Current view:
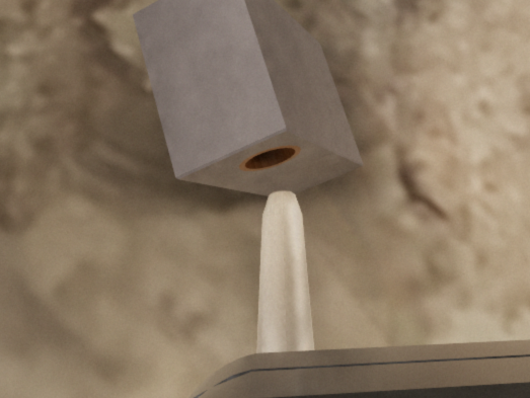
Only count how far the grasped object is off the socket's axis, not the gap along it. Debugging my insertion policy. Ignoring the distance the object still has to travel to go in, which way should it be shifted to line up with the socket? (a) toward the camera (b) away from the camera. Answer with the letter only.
a
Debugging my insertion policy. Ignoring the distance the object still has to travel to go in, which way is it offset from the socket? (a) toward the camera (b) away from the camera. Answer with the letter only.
b
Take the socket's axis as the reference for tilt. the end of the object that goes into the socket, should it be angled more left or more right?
left
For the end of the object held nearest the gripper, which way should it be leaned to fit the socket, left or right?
right
